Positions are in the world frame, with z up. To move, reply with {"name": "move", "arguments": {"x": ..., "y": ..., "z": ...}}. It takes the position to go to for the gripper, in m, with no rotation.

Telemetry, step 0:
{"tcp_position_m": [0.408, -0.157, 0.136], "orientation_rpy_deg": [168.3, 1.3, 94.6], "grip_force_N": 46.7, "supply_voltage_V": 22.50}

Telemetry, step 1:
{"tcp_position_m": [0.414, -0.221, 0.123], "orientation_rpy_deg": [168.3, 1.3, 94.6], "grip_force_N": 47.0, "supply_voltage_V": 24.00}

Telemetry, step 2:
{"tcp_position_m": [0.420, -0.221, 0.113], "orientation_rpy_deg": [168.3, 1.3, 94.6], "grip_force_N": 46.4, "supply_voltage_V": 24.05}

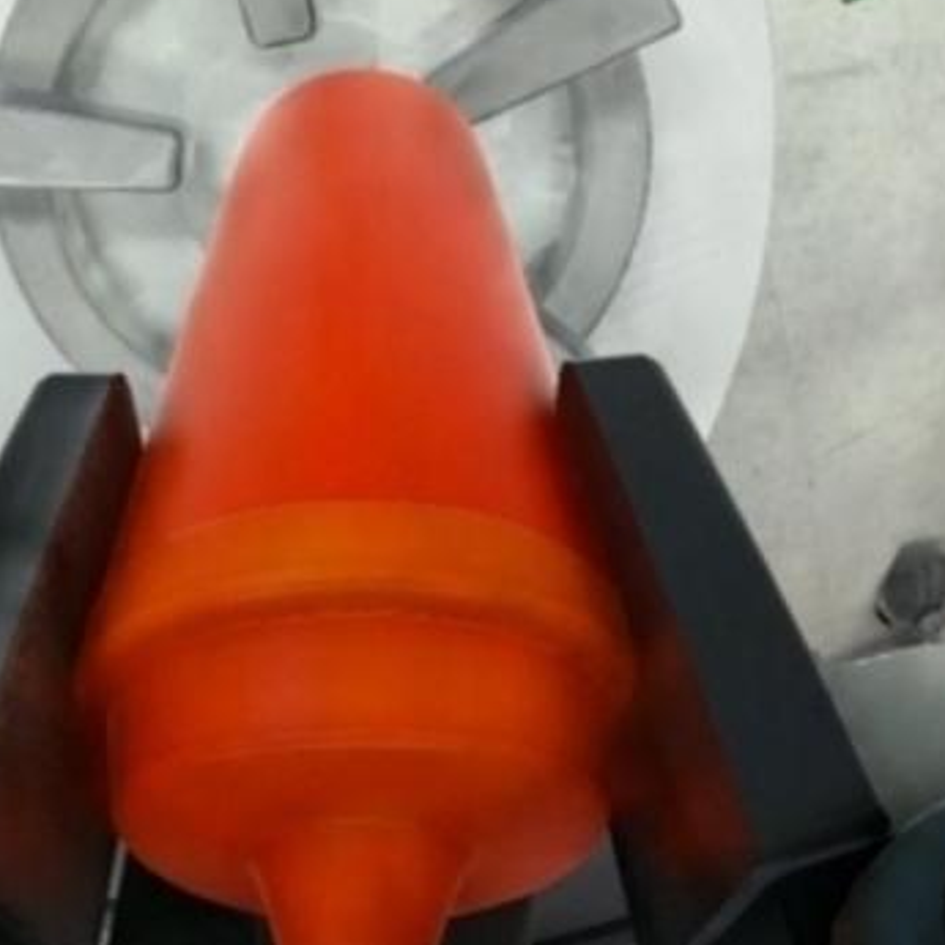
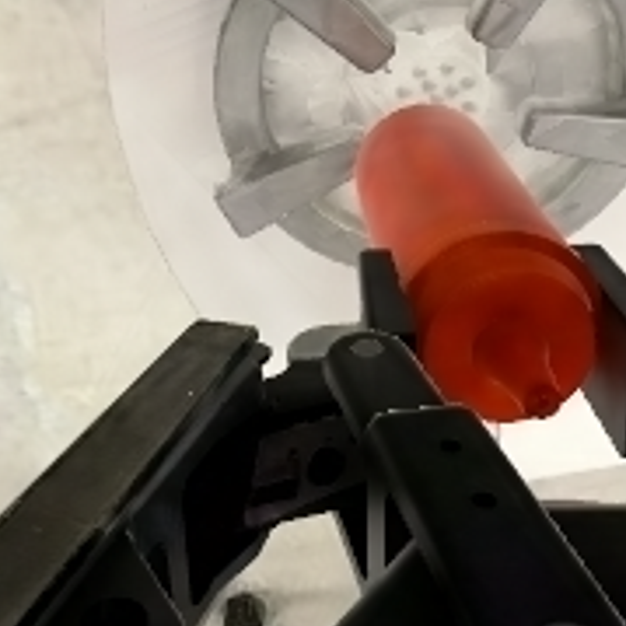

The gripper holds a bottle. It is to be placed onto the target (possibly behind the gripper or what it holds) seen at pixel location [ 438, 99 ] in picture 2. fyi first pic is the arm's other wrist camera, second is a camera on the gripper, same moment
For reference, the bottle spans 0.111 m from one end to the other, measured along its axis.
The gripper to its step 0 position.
{"name": "move", "arguments": {"x": 0.408, "y": -0.157, "z": 0.136}}
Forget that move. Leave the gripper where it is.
{"name": "move", "arguments": {"x": 0.420, "y": -0.221, "z": 0.113}}
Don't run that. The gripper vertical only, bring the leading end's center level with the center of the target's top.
{"name": "move", "arguments": {"x": 0.420, "y": -0.221, "z": 0.076}}
